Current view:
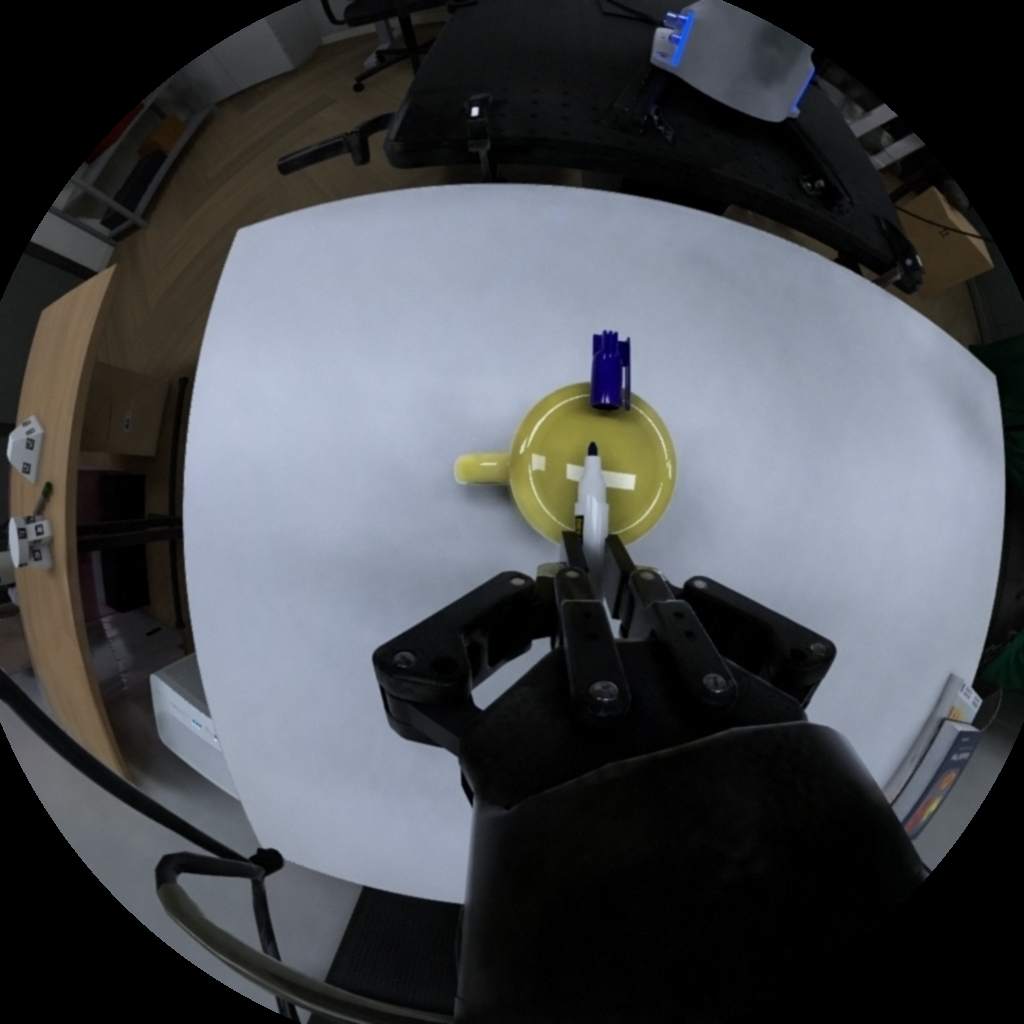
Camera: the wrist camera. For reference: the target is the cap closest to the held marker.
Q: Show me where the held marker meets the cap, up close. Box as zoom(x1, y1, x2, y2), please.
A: zoom(480, 370, 640, 530)
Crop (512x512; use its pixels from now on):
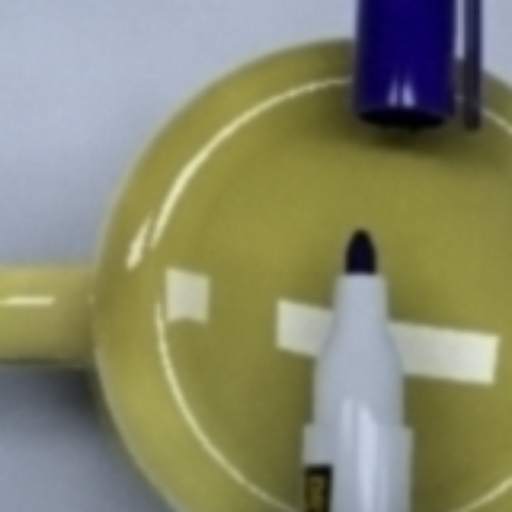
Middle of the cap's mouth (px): (401, 119)
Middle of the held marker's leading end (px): (361, 228)
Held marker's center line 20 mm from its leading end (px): (359, 367)
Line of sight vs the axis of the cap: 76 deg
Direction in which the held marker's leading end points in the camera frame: [0.04, -1.00, 0.06]
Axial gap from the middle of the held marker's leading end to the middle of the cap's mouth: 18.1 mm
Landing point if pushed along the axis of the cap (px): (368, 105)
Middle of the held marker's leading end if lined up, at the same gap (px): (395, 237)

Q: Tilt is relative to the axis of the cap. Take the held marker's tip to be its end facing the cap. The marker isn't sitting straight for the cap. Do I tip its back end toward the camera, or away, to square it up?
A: Away

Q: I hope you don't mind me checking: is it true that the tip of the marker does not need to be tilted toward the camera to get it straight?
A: No

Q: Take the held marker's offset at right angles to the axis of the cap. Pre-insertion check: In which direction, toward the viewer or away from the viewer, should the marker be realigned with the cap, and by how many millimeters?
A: Away from the viewer, 6.8 mm

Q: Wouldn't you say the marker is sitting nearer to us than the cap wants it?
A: Yes

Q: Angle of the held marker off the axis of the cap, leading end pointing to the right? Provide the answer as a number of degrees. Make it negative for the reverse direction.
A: -3
